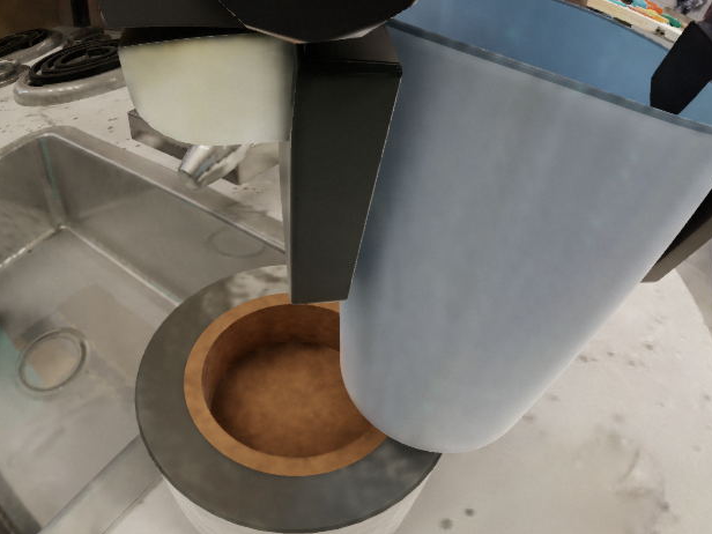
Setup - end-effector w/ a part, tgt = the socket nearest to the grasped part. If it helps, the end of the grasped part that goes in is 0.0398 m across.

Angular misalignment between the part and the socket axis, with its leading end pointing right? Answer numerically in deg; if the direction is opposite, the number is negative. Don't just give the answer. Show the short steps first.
Leading end at [435, 367]
50 mm back along its center line: [516, 139]
If it were straight, that would be at [518, 134]
The difference has a component of 3.0 px left
At about 7.63 px/mm, that's 3.0 / 7.63 = 0.4 mm
Its rear end leans asin(0.4 / 50) = 0° that way
Answer: 0
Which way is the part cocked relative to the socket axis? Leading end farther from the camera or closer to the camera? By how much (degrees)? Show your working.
If it were straight, the part would be seen about 40° from end-on
It's seen about 38° from end-on
Its rear end leans 40 - 38 = 2° closer to the camera, so its leading end points farther from the camera
Answer: farther, 2 deg
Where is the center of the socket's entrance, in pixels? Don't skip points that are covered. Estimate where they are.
[295, 372]
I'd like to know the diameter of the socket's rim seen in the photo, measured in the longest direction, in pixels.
188 px
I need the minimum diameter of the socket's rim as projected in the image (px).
153 px
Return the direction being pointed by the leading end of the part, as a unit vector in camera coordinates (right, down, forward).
[-0.08, 0.60, 0.80]
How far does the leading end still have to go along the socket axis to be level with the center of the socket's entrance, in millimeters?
10.4 mm
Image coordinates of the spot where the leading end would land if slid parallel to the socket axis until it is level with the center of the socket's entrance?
[424, 396]
